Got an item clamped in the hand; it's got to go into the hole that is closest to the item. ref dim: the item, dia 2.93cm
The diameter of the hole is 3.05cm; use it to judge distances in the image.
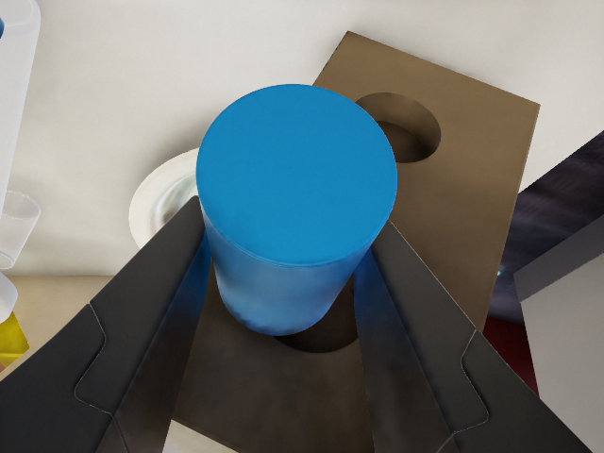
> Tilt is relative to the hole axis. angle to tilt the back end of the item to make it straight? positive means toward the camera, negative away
-15°

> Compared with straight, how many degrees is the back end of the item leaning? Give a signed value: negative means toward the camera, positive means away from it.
-15°

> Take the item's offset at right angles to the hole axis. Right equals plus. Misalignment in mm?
-9.7 mm

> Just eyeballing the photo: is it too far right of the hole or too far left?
It's too far left.
